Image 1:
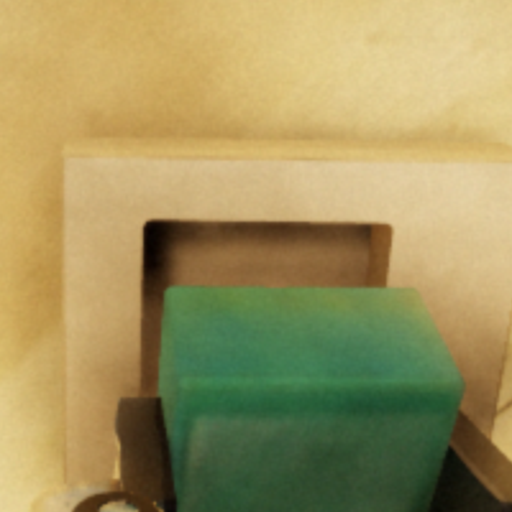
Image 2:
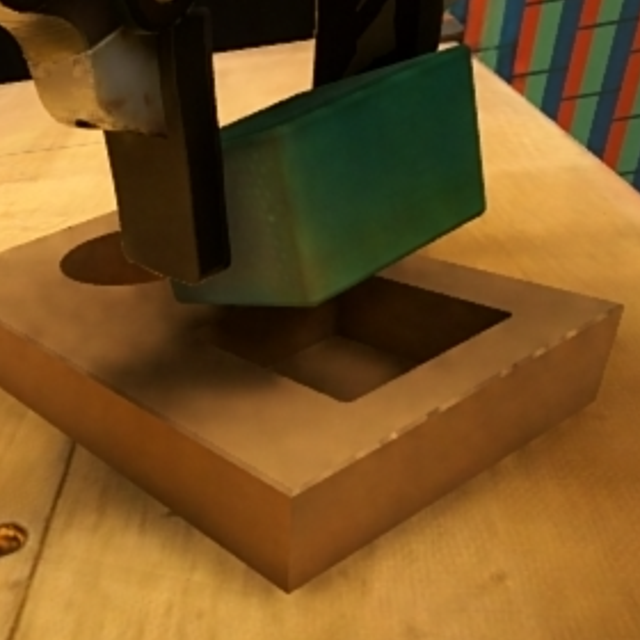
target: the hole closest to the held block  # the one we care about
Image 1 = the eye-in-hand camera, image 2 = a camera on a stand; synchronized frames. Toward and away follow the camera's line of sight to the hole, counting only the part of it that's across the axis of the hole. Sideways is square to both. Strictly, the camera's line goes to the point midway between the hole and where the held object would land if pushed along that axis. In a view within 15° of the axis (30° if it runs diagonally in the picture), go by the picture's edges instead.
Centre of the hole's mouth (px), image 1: (259,332)
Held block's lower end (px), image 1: (276,379)
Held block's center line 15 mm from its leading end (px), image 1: (292,436)
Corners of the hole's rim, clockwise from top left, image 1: (143,219), (394,223), (367,436), (137,431)
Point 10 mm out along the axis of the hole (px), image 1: (266,352)
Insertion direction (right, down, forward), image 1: [0.04, -0.40, 0.91]
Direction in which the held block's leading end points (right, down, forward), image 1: [-0.02, -0.62, 0.79]
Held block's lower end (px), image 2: (320,263)
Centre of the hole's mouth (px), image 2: (343,324)
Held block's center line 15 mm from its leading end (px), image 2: (303,176)
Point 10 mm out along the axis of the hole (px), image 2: (347,271)
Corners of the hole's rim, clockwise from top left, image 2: (187,334), (340,265), (516,314), (347,404)
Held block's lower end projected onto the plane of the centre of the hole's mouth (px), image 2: (317,321)
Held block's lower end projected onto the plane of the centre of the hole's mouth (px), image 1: (268,356)
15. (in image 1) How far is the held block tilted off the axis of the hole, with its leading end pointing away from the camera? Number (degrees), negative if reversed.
-15
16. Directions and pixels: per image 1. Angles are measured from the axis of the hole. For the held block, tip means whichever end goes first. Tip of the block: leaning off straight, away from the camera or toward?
Toward
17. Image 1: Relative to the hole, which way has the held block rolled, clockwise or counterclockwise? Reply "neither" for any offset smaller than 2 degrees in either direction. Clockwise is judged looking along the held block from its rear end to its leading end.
neither
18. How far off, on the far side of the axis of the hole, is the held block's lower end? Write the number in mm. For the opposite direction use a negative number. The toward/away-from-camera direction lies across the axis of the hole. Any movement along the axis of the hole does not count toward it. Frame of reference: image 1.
4.8
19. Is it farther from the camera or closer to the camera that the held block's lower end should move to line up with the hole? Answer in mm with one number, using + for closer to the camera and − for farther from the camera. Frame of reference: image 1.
4.8
